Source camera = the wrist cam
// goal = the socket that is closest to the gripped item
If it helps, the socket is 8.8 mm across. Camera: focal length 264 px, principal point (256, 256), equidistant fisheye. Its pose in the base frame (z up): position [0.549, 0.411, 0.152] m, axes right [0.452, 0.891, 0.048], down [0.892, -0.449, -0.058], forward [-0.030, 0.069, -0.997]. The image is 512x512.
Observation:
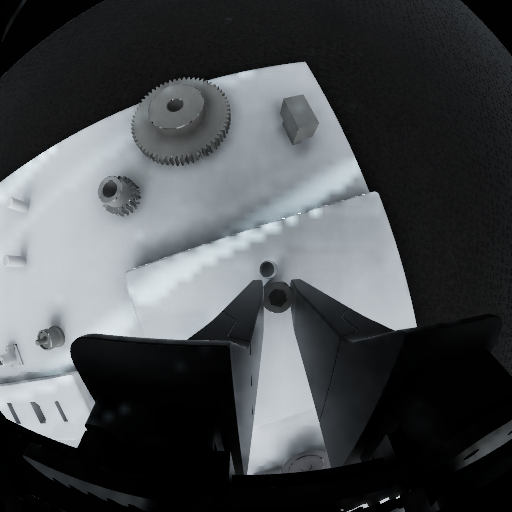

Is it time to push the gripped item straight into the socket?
Not yet. Swing the gripped item's rear end 2° to the right and 5° toward the top of the picture, pivoting on its leading end. Move the gripped item 2.0 mm to the left and 9.3 mm toward the top of the picture. Then guide it straight in.
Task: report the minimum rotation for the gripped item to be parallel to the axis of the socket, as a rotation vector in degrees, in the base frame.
[-4, -3, 0]
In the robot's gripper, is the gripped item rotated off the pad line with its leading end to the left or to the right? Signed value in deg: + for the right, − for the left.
1
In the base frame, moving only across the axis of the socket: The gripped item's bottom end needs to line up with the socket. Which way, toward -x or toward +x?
-x
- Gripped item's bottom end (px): (272, 287)
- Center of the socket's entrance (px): (268, 269)
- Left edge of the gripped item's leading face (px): (264, 287)
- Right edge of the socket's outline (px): (277, 269)
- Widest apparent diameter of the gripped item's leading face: 17 px
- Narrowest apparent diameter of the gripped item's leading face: 16 px
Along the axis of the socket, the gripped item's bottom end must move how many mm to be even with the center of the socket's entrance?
Can't tell exactly when looking along the axis: probably 0 to 13 mm. A side view would help.
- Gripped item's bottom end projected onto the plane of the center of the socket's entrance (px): (272, 287)
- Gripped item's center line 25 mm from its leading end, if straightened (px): (279, 291)
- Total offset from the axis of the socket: 9.5 mm
